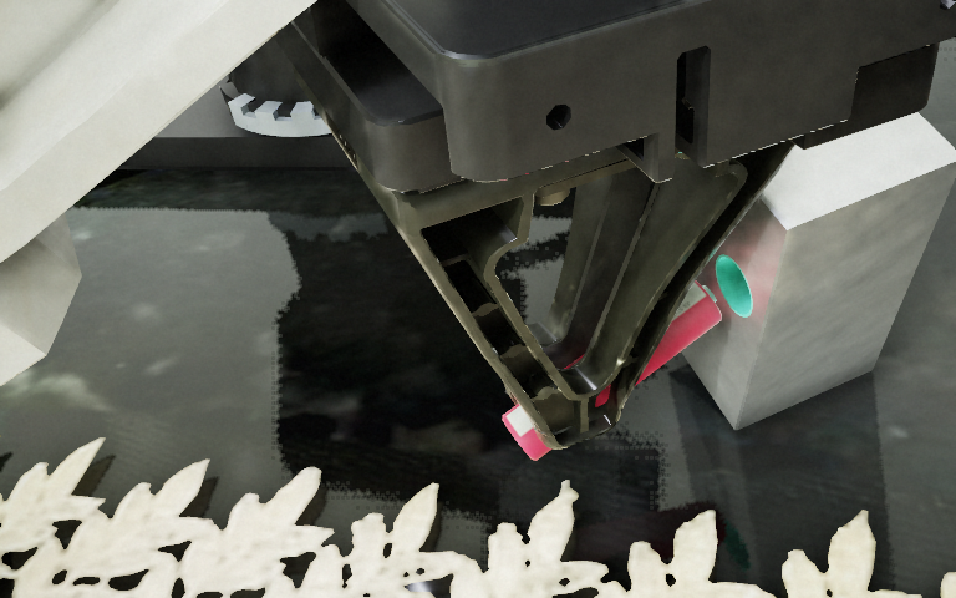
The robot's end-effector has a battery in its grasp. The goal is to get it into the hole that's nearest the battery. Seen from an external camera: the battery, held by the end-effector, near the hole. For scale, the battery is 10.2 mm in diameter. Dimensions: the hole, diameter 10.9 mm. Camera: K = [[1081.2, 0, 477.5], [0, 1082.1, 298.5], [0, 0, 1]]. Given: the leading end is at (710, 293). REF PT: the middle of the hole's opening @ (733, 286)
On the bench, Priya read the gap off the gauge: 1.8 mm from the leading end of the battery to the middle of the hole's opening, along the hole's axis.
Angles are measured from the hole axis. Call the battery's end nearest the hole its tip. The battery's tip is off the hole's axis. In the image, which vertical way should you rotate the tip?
Down
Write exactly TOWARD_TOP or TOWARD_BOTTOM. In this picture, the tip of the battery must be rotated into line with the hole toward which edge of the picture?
TOWARD_BOTTOM
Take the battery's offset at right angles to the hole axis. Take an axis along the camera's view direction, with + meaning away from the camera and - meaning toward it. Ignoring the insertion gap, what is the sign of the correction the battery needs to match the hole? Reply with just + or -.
-
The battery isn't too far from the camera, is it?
Yes, it is.
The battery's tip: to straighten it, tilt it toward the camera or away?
Away, by 13°.
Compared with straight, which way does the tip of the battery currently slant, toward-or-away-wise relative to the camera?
Toward the camera
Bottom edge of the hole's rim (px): (746, 314)
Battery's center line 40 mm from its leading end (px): (535, 425)
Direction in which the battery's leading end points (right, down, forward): [0.80, -0.61, -0.01]
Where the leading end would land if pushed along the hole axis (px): (719, 289)
